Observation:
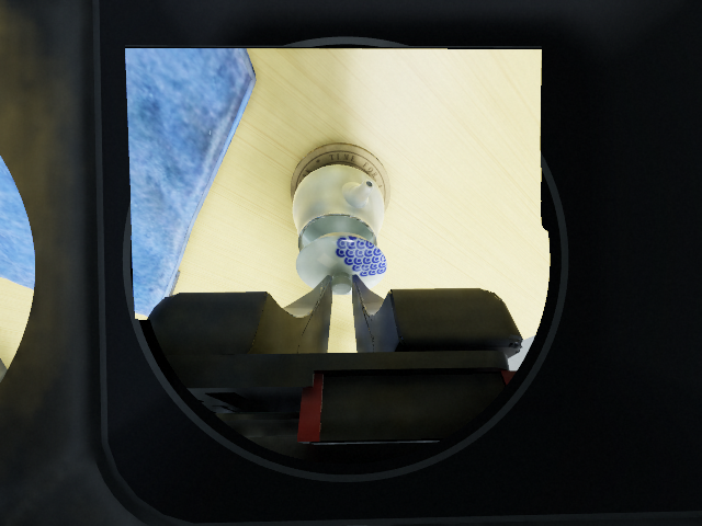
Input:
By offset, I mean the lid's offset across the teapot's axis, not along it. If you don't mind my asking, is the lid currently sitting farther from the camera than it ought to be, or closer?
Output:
closer
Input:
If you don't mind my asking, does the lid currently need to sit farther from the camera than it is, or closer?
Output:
farther
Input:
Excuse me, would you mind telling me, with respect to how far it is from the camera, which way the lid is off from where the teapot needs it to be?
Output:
Too near the camera
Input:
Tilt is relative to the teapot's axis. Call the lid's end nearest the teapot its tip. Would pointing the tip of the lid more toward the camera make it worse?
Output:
Yes
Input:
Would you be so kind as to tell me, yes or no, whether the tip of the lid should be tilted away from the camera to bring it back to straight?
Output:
Yes
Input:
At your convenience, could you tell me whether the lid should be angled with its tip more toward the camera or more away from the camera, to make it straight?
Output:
Away
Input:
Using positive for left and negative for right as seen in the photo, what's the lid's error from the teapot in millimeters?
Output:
-3.1 mm
